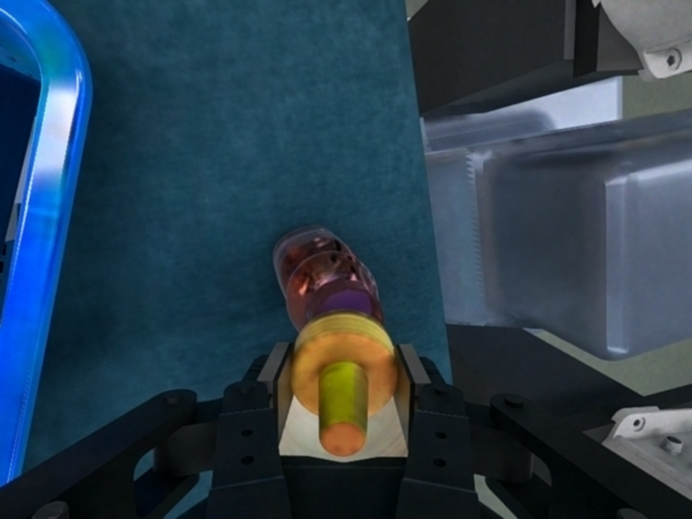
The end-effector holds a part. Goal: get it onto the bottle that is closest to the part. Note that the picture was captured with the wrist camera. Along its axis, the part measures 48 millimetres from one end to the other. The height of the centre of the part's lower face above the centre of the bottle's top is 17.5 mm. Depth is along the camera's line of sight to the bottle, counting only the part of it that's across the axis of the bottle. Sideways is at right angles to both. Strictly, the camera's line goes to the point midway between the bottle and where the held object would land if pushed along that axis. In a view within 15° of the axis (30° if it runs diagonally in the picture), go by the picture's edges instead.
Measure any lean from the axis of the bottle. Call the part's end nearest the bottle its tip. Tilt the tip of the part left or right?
Left
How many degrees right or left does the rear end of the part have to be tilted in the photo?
15° right.
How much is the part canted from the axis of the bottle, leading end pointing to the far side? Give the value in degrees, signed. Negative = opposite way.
0
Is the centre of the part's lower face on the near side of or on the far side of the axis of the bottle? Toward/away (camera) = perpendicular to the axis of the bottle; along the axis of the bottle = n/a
far side
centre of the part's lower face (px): (343, 351)
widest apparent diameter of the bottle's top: 75 px
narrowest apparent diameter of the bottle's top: 68 px
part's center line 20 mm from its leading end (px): (343, 381)
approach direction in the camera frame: [-0.23, -0.20, 0.95]
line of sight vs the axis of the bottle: 25°
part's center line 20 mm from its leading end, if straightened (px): (356, 374)
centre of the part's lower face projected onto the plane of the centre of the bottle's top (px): (335, 335)
